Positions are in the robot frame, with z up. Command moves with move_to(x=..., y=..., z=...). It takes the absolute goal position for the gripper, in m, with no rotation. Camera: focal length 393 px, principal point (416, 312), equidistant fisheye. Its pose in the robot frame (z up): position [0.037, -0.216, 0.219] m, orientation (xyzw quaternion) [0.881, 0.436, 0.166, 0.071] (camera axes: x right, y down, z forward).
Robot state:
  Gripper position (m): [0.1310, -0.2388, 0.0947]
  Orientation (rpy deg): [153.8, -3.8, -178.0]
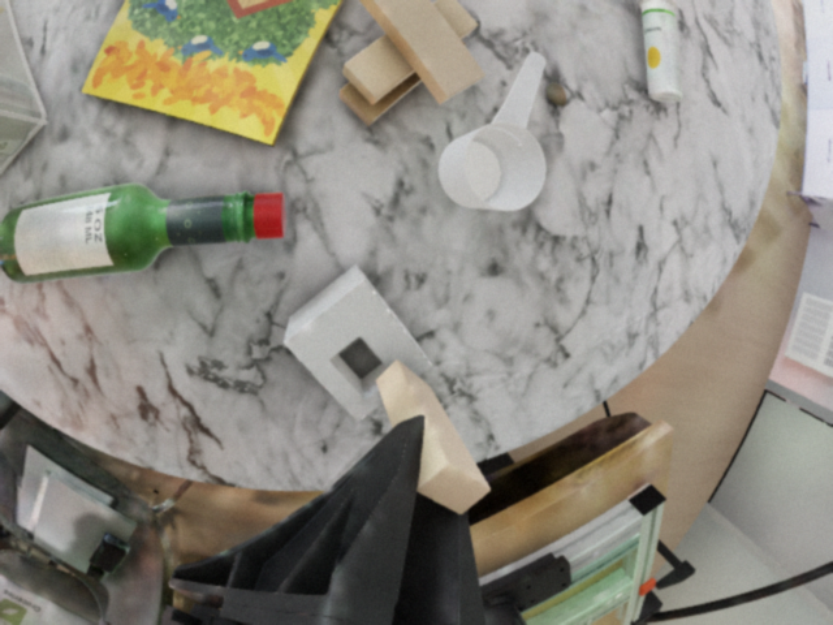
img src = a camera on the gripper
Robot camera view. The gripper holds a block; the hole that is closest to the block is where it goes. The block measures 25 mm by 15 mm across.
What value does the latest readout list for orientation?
[153.8, -3.8, -178.0]
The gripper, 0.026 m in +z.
move_to(x=0.1310, y=-0.2388, z=0.1207)
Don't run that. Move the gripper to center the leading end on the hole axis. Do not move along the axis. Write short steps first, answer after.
Now at [0.1310, -0.2388, 0.0947]
Move by [-0.0136, -0.0129, 0.0000]
x: 0.1310 - 0.0136 = 0.1174
y: -0.2388 - 0.0129 = -0.2517
z: 0.0947 + 0.0000 = 0.0947
Answer: move_to(x=0.1174, y=-0.2517, z=0.0947)
